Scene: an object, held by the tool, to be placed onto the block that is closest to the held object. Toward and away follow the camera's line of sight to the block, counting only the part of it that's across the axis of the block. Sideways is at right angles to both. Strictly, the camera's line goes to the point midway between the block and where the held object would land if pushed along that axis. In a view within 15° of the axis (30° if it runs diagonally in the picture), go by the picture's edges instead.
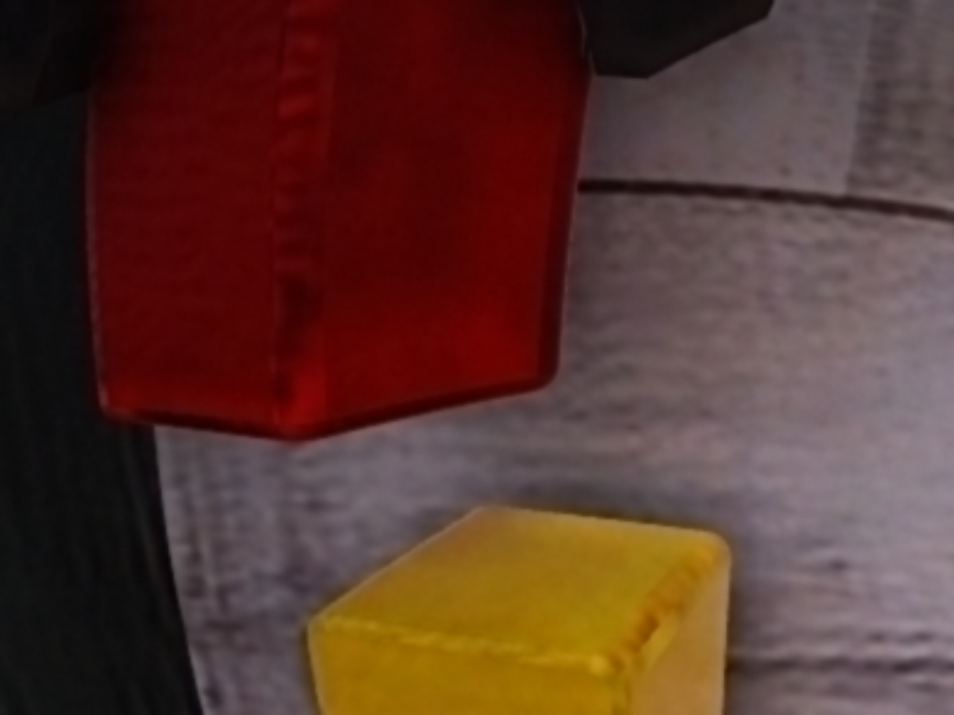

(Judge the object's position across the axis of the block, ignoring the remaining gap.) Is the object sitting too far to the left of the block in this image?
Yes

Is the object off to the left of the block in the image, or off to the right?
It's off to the left.

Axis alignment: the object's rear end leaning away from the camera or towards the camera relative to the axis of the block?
Towards

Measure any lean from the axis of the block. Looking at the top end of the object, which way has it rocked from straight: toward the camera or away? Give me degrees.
Toward the camera, 7°
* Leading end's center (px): [341, 361]
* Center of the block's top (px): [532, 565]
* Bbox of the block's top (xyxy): [304, 501, 730, 663]
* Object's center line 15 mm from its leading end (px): [344, 184]
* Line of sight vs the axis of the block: 69°
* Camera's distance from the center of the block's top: 8.1 cm
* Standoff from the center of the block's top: 17 mm
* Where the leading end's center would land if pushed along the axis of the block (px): [353, 554]
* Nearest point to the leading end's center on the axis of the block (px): [532, 362]
